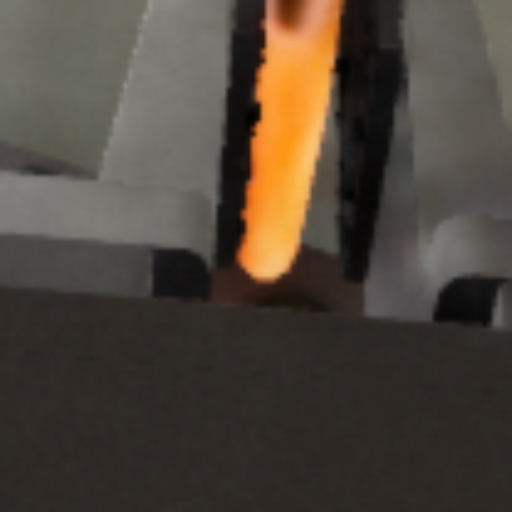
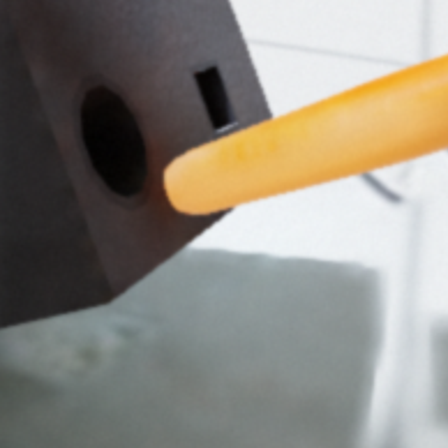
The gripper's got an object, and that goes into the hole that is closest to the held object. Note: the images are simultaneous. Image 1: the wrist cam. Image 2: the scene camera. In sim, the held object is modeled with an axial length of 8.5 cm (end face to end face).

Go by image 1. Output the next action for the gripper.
Tilt the object's tail end 4 deg to the right, pivoting on its leading end. Move the object 5.3 mm to the right and 7.8 mm nearer to the camera. Then guide it straight in.
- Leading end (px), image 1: (264, 264)
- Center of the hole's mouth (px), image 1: (293, 332)
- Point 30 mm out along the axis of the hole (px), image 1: (343, 156)
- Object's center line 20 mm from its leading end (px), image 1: (280, 144)
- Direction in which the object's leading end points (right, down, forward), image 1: [-0.10, 0.68, 0.72]
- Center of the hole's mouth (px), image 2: (115, 141)
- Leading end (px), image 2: (175, 189)
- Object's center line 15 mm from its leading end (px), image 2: (303, 147)
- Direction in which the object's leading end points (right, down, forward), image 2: [-0.84, 0.29, 0.46]
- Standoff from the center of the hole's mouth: 1.4 mm
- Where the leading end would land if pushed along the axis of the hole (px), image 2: (163, 192)
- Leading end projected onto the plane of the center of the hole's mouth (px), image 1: (262, 272)
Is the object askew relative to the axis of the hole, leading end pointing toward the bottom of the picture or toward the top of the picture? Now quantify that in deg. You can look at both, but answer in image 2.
0 deg
